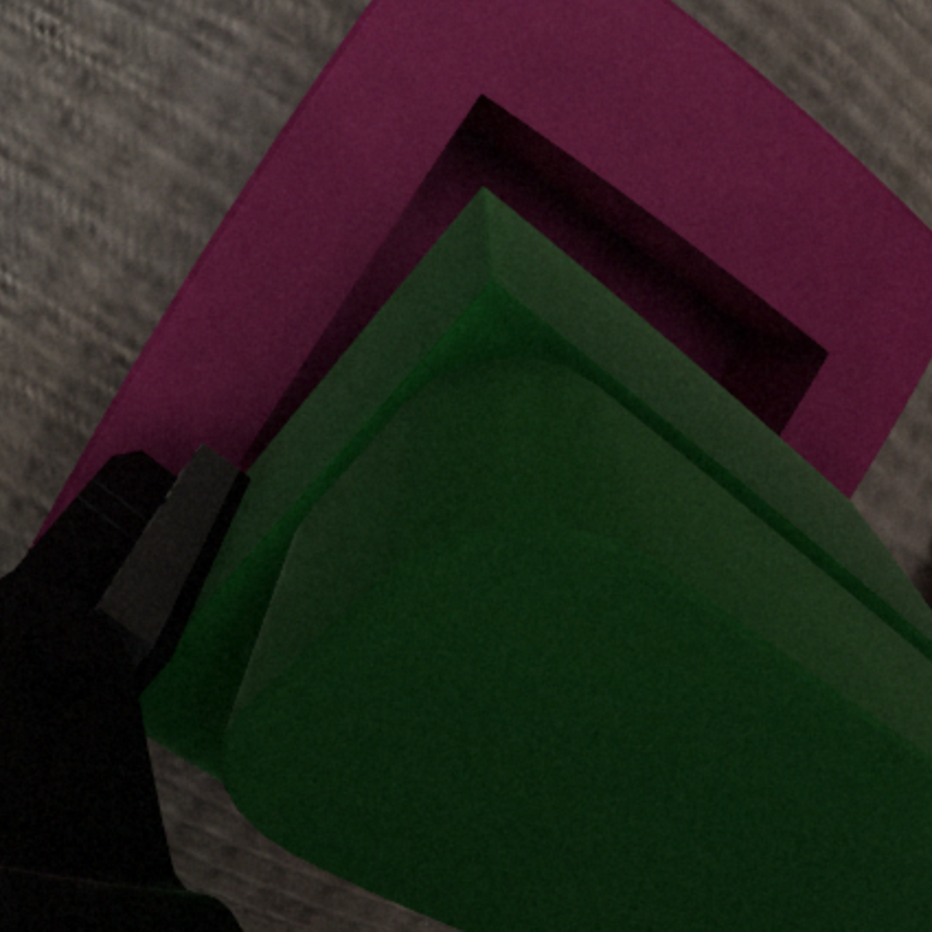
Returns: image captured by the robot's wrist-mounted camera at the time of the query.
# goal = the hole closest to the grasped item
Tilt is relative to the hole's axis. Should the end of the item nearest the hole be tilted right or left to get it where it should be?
left

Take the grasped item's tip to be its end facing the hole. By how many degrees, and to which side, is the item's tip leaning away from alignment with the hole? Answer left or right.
10 degrees, right

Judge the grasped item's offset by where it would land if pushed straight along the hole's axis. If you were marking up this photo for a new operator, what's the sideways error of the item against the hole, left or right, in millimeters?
Left, 6.9 mm

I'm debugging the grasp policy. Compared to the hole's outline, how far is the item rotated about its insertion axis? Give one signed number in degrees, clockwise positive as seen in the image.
5°

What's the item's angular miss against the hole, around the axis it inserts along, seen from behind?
5 degrees clockwise

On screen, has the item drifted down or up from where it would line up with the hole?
Down

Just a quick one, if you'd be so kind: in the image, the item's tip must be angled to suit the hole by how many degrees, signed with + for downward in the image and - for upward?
+11°

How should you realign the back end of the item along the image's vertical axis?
Tilt it up
